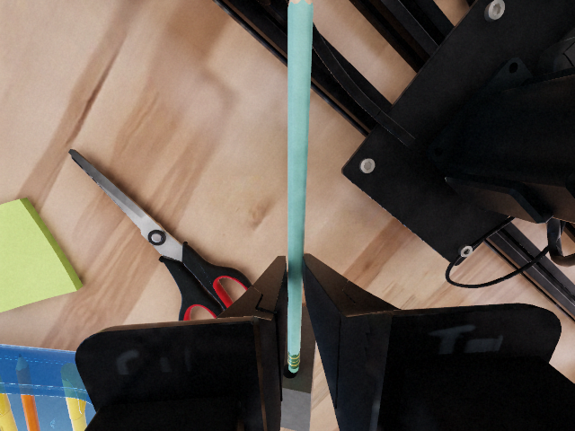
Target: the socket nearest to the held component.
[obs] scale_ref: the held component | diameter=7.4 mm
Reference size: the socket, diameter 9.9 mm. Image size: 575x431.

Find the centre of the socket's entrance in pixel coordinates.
[290, 370]
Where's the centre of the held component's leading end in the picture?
[293, 368]
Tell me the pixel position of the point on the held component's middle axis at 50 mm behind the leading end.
[294, 313]
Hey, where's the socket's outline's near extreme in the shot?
[289, 378]
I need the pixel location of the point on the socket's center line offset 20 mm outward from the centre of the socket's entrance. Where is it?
[290, 346]
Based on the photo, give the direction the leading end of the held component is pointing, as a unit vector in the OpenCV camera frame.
[0.00, 0.90, 0.44]
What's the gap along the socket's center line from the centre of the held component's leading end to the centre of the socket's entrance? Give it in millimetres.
2.8 mm
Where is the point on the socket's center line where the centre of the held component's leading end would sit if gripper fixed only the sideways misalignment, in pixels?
[290, 367]
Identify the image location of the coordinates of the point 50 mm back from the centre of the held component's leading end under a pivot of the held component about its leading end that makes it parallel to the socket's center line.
[294, 302]
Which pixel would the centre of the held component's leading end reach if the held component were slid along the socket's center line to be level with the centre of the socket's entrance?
[293, 371]
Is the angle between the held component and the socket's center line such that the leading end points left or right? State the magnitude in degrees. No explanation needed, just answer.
0 deg
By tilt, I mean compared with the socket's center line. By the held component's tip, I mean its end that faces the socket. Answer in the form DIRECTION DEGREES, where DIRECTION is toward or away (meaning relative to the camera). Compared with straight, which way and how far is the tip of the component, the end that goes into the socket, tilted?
away 9
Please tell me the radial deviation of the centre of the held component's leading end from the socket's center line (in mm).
2.3 mm
